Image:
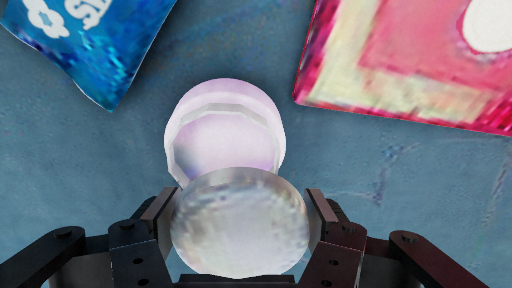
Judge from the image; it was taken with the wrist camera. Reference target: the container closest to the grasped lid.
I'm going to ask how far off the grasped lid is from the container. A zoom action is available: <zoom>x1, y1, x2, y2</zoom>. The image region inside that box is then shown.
<zoom>110, 58, 340, 288</zoom>
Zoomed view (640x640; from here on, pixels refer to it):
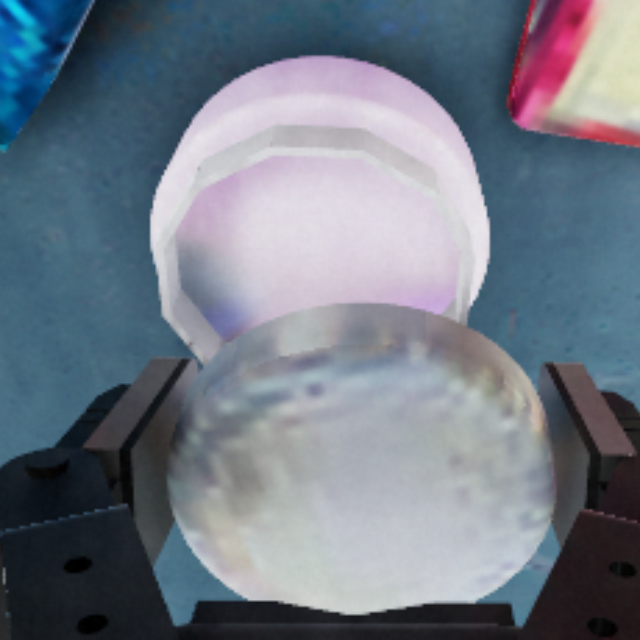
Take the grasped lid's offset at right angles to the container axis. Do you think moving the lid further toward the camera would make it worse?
No
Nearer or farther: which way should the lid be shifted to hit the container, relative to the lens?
Nearer
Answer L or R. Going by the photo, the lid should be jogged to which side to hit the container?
L
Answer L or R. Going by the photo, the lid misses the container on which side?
R
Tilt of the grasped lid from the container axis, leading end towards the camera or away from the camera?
away
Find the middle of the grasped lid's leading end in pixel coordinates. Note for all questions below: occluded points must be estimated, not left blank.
[364, 454]
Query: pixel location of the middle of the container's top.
[315, 287]
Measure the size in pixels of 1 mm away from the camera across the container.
4.8
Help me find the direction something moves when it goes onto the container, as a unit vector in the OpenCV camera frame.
[-0.02, -0.54, 0.84]
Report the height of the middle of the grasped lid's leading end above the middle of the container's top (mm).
20.0 mm
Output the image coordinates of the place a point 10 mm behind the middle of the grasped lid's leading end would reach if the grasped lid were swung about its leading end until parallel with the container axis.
[363, 504]
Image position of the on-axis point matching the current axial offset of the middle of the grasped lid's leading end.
[306, 365]
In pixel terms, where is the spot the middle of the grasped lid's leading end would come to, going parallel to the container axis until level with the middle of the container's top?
[366, 372]
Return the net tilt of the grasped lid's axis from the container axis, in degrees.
3 degrees
